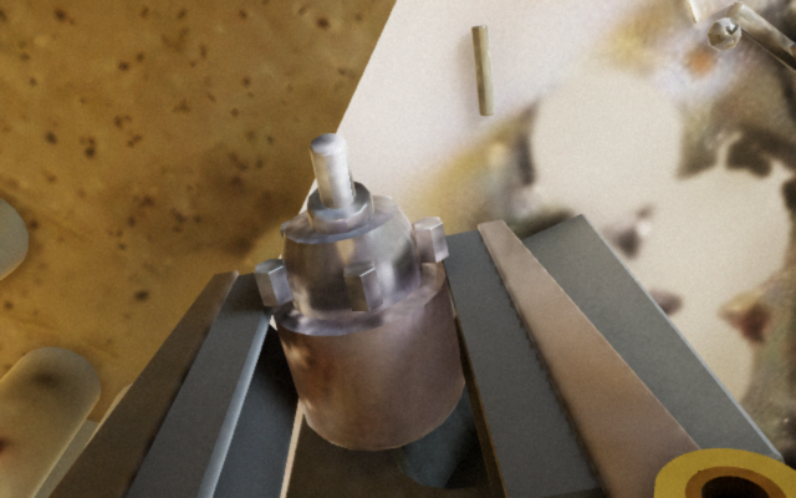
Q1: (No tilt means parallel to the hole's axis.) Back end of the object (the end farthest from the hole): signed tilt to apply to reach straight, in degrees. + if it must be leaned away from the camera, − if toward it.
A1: 6°
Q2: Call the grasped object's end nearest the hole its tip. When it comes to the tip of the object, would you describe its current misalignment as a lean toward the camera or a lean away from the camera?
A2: Away
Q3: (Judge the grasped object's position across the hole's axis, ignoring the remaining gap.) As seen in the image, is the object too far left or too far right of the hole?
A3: Too far left
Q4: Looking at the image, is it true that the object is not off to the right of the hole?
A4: Yes
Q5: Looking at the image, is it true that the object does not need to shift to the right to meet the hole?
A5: No
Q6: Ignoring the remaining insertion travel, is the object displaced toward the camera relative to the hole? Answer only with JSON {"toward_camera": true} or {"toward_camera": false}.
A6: {"toward_camera": false}
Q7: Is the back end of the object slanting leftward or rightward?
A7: It slants rightward.
